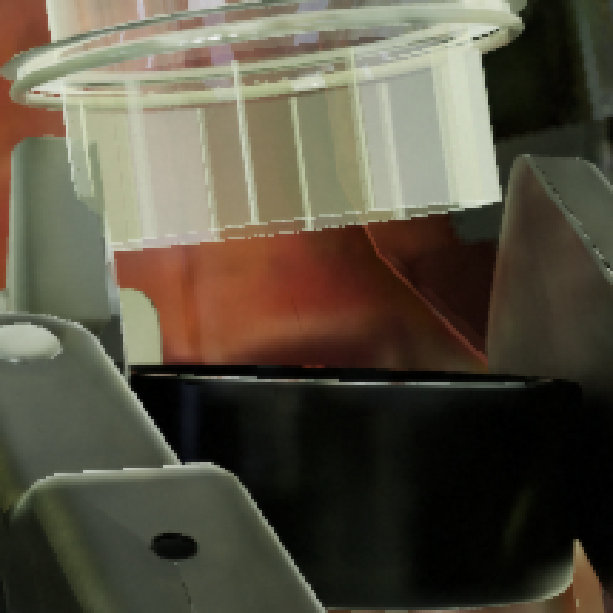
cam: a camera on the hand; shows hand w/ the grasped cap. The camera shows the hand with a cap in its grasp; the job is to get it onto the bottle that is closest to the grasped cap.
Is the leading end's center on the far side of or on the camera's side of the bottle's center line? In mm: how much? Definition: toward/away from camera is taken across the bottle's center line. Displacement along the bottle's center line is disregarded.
Unclear from this view: probably between 17 mm to the camera's side and 13 mm to the far side. A closer look or another angle would help.
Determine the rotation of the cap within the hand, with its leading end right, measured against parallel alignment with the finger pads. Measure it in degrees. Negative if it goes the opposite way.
0
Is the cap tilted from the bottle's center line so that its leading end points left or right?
right
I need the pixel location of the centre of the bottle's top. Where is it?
[284, 227]
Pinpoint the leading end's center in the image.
[322, 371]
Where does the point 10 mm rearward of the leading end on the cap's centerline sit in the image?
[320, 497]
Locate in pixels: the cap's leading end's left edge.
[74, 363]
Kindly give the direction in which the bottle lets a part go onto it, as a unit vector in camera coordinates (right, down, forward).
[-0.11, -0.99, 0.13]
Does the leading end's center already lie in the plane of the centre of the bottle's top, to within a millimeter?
no
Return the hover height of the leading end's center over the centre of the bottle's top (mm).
12
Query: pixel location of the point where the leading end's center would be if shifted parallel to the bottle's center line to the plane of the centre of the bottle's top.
[303, 225]
